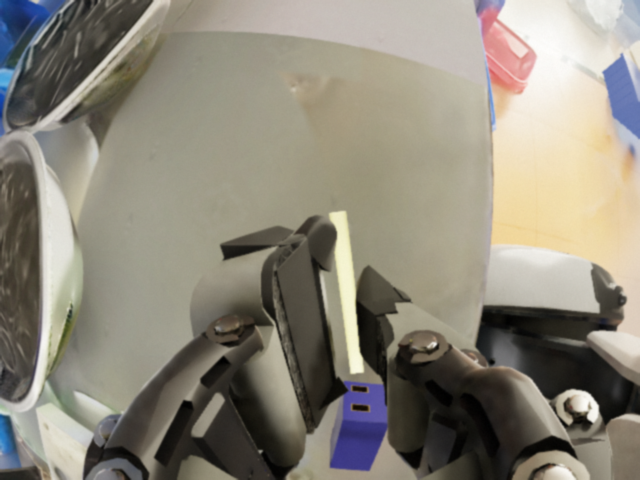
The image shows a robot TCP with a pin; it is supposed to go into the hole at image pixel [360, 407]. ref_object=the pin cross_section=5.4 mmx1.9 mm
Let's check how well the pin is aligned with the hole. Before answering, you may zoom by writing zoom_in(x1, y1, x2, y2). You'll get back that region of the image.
zoom_in(310, 300, 440, 430)
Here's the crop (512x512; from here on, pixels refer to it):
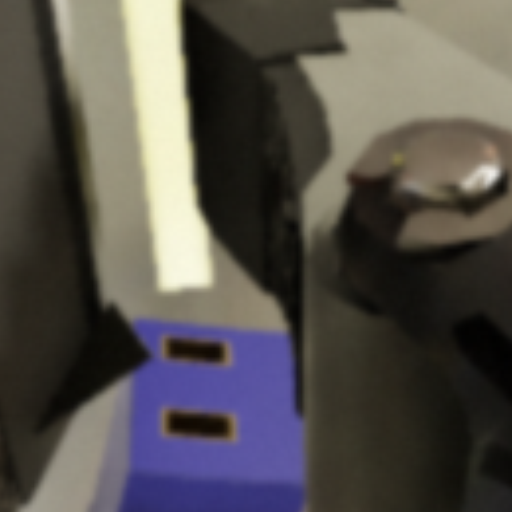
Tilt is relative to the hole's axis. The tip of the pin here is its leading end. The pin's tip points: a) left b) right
b
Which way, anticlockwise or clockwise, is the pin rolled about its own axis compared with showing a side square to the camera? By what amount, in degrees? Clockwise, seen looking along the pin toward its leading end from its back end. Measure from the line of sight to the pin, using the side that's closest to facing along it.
Can't tell exactly from this view: somewhere between 7.0° clockwise and 23.0° anticlockwise. I'd look again from closer, or from another side.
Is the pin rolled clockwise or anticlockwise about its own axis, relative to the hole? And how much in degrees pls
Unclear from this view: somewhere between 5.0° clockwise and 25.0° anticlockwise. I'd look again from closer, or from another side.
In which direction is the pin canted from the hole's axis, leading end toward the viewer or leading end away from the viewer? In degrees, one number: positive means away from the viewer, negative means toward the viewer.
8.3
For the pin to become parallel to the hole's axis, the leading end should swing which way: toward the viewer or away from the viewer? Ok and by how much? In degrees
8.3° toward
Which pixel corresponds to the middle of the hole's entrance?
(198, 424)
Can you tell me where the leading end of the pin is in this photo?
(185, 281)
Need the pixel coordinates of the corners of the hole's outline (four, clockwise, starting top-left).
(166, 409), (230, 415), (231, 439), (166, 433)
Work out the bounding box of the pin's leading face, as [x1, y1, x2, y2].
[159, 272, 211, 290]
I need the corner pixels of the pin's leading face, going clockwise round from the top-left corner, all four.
(159, 278), (210, 272), (211, 284), (160, 290)
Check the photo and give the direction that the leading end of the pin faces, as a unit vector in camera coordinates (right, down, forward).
[0.15, 0.95, 0.28]
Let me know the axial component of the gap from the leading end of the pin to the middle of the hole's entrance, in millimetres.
21.5
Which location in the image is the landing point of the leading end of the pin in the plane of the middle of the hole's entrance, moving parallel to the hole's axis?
(151, 421)
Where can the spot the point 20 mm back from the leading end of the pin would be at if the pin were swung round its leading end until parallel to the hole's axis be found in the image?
(221, 122)
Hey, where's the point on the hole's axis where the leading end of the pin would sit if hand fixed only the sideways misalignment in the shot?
(237, 285)
